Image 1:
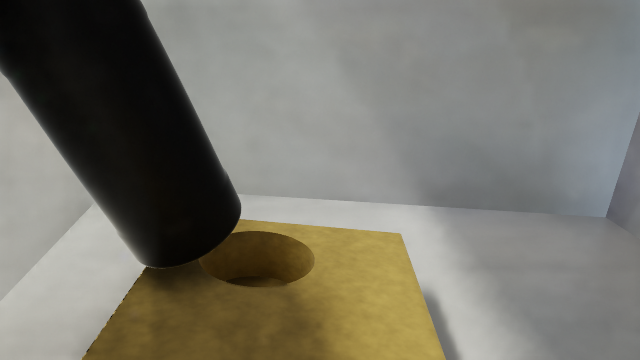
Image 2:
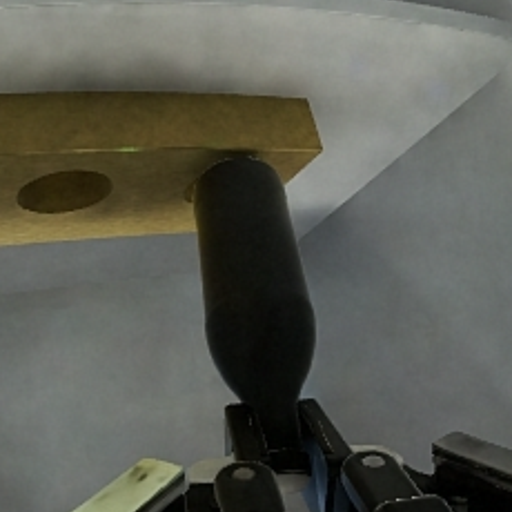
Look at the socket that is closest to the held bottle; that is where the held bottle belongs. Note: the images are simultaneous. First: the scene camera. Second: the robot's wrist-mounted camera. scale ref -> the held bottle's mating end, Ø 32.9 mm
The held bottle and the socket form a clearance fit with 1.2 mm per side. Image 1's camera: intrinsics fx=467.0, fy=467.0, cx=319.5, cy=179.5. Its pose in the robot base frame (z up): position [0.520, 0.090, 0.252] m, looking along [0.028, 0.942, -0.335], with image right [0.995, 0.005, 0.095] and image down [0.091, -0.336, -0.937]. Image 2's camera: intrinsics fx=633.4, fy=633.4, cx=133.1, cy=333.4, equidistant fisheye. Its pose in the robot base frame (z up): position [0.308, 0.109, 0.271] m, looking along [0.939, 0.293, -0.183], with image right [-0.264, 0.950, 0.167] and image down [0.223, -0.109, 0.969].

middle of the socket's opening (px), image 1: [257, 256]
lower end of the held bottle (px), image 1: [190, 230]
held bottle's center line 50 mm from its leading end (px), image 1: [93, 69]
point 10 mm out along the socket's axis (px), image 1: [259, 226]
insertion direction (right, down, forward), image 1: [-0.10, 0.94, 0.33]
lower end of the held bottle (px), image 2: [237, 190]
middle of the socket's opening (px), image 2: [227, 186]
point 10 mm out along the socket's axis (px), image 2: [232, 210]
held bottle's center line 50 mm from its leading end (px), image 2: [257, 303]
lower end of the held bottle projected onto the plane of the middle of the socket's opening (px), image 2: [231, 164]
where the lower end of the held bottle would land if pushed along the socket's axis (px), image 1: [190, 261]
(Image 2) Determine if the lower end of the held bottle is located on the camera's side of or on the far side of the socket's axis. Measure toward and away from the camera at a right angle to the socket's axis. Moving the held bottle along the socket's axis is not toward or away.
camera's side
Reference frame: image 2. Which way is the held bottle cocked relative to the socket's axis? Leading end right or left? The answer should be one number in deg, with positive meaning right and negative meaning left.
2
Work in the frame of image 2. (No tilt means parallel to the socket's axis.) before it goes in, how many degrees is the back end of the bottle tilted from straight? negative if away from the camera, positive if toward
+27°
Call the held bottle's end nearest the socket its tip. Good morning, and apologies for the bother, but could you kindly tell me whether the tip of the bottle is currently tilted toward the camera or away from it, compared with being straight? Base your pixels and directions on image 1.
Away
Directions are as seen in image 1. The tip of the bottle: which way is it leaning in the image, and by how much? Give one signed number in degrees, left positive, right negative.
-24°
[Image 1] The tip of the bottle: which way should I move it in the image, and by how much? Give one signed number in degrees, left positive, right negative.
24°
